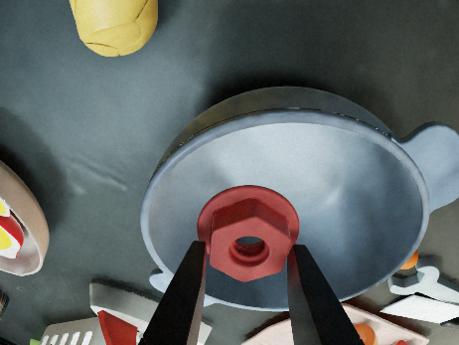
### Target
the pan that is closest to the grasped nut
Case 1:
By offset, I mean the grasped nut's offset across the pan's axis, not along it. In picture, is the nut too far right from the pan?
No

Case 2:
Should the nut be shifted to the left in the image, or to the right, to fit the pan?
It should be shifted to the right.

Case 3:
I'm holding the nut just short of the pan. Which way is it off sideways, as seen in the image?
Left.

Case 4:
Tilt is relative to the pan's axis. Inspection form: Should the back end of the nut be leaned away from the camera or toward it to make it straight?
The back end should be leaned 10.9° away from the camera.

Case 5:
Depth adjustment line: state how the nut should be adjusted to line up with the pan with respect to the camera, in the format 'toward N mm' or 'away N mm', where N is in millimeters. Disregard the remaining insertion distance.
away 21.6 mm

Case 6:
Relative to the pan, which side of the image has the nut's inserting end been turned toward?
Left

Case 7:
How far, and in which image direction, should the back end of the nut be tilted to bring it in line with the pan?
3.4° to the left

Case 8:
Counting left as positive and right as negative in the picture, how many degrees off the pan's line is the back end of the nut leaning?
-3.4°
